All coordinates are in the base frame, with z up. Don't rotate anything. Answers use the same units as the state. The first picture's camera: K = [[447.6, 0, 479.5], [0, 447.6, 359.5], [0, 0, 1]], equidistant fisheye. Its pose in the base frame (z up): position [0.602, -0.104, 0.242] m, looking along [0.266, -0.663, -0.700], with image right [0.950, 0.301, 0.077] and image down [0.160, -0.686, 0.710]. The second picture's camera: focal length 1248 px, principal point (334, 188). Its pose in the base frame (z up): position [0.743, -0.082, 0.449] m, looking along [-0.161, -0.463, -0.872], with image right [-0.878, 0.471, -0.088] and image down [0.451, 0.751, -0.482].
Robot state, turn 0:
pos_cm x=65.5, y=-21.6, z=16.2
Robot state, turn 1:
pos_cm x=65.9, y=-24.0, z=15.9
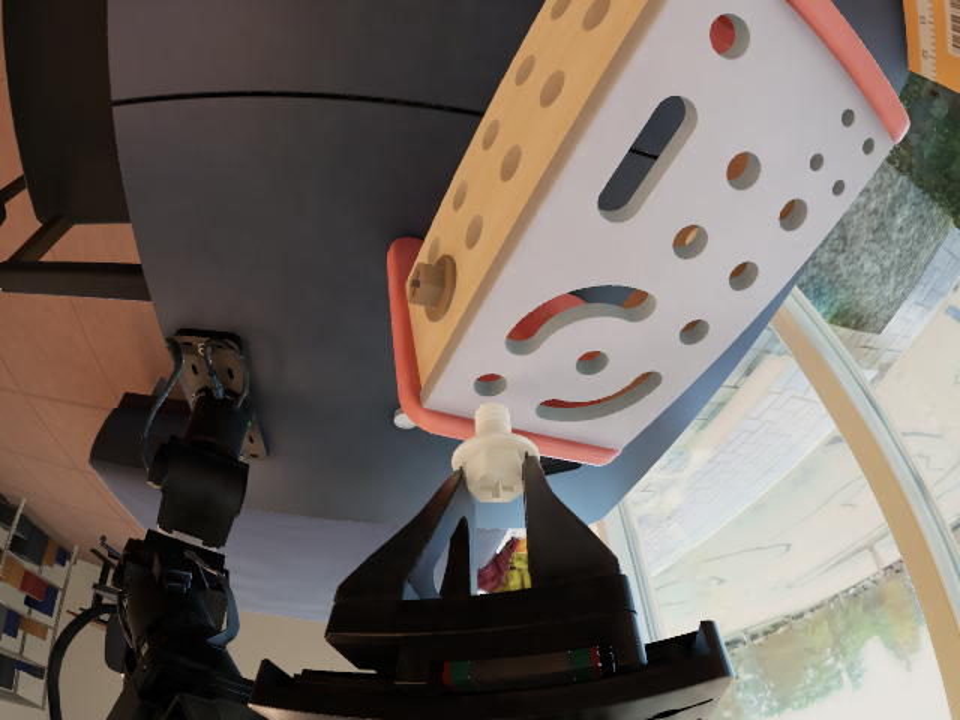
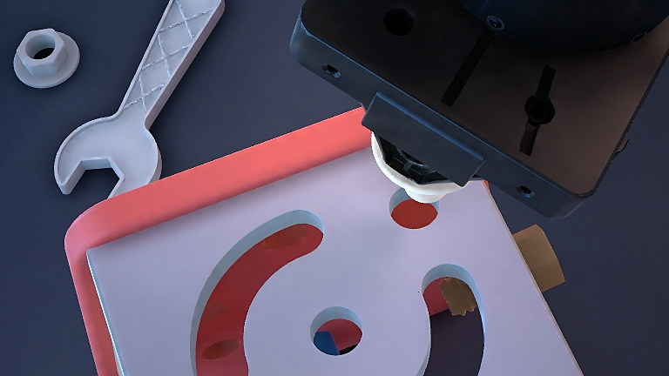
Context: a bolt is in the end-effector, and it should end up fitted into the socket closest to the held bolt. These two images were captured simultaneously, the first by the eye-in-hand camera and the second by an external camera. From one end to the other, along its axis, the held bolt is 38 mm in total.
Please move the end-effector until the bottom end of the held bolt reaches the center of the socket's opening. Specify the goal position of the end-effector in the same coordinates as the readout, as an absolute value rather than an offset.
x=66.1, y=-24.4, z=14.1
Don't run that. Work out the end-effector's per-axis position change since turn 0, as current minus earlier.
x=0.4, y=-2.4, z=-0.3
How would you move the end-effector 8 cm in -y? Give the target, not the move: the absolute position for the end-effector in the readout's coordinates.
x=65.9, y=-32.0, z=15.9
